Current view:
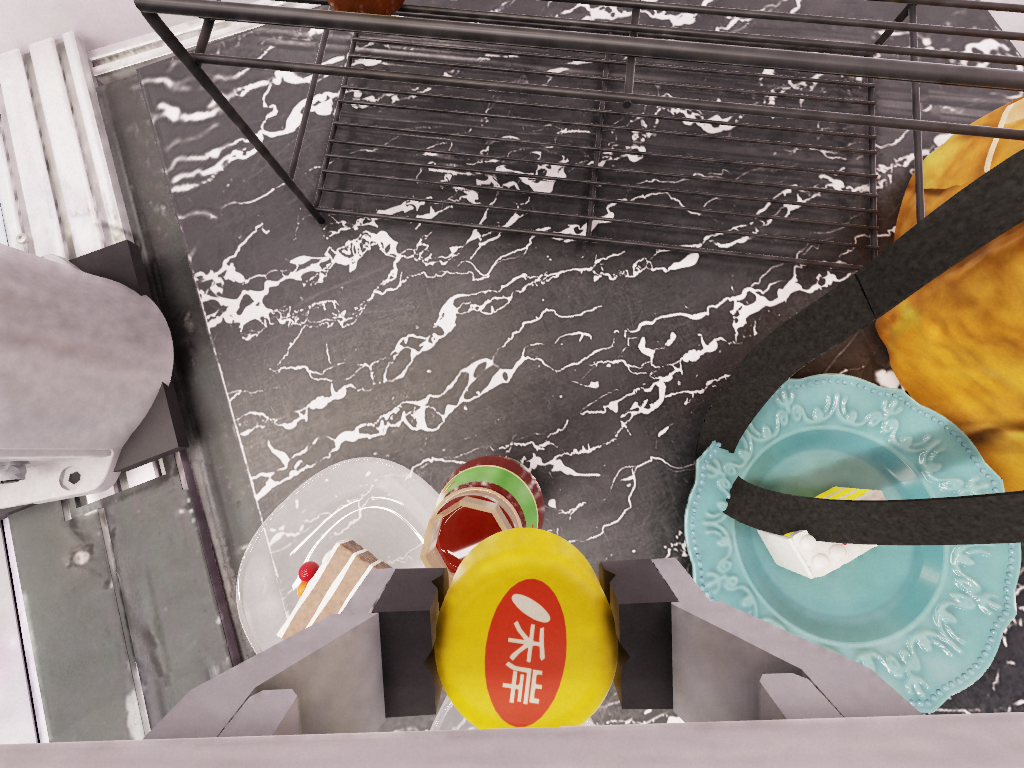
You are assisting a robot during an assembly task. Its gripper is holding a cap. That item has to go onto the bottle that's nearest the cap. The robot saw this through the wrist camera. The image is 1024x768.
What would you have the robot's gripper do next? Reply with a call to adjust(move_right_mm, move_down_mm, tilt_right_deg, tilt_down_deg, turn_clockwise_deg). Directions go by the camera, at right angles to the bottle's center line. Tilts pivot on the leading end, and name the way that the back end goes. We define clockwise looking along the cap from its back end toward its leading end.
adjust(-15.4, -5.3, 0, -6, 0)
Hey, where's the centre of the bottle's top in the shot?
(467, 549)
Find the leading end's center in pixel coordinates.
(525, 605)
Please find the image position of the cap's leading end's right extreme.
(602, 606)
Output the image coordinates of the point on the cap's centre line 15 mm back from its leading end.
(525, 645)
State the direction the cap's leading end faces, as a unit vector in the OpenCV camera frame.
[0.02, 0.08, 1.00]
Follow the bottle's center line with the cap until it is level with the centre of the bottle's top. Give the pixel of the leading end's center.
(524, 570)
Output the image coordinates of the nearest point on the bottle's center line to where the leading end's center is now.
(450, 577)
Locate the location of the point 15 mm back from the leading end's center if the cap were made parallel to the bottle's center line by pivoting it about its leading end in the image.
(525, 635)
